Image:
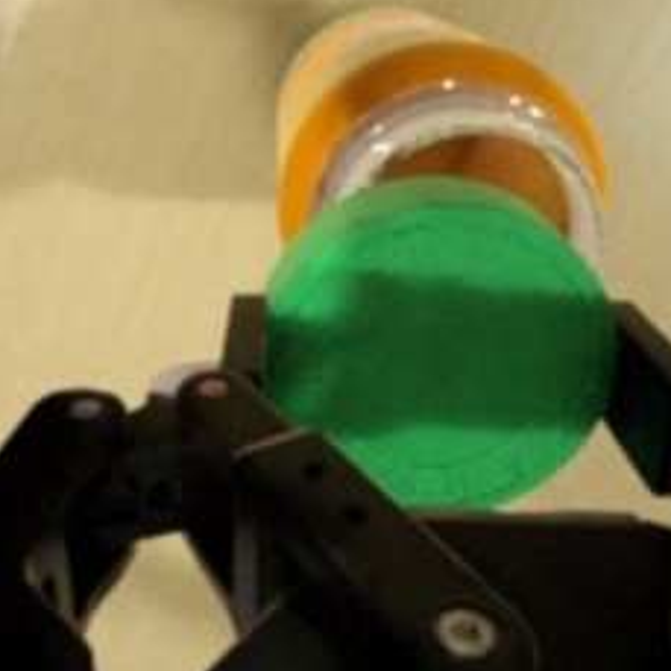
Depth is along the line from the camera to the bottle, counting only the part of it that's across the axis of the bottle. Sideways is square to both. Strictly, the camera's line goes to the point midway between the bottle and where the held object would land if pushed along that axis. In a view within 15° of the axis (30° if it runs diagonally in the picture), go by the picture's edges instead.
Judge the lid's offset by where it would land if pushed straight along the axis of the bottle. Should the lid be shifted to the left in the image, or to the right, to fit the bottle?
It should be shifted to the right.
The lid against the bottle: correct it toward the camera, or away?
toward the camera
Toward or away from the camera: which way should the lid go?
Toward the camera
